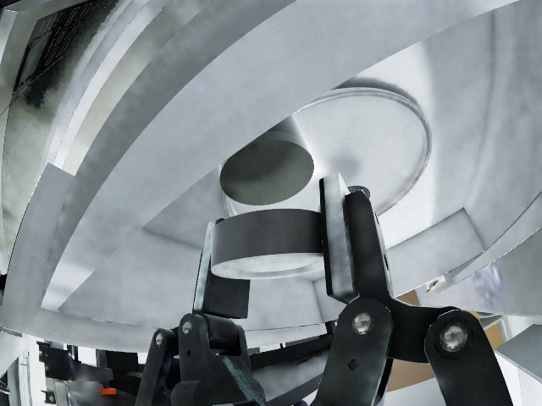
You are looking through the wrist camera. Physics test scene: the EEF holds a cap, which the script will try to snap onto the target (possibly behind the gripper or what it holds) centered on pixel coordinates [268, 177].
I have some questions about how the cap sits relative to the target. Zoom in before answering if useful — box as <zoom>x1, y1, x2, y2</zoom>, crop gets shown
<zoom>150, 50, 380, 280</zoom>
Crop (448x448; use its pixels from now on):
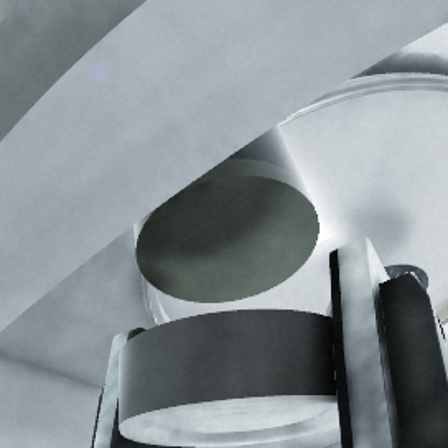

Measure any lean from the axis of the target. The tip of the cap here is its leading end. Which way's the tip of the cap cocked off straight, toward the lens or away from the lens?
Toward

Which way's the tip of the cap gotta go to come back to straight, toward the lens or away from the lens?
Away

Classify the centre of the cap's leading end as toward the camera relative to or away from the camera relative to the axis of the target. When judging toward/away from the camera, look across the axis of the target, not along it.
toward

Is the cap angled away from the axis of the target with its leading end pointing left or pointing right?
right

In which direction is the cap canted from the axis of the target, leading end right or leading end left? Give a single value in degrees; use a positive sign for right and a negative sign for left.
7

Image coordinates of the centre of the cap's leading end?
(237, 356)

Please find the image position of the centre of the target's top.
(229, 248)

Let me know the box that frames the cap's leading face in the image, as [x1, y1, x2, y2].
[119, 309, 353, 386]

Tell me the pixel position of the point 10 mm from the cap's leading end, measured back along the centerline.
(242, 413)

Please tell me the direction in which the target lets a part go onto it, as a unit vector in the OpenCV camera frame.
[-0.19, -0.80, 0.57]

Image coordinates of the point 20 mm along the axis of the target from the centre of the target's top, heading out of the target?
(248, 326)

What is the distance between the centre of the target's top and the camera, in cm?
9.9 cm

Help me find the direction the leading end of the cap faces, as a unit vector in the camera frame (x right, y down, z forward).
[-0.08, -0.90, 0.43]

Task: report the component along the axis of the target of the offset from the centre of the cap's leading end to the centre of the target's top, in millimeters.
28

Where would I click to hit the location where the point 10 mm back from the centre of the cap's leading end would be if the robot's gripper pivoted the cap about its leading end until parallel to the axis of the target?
(249, 409)

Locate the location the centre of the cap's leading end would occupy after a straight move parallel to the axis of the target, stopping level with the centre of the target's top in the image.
(212, 238)
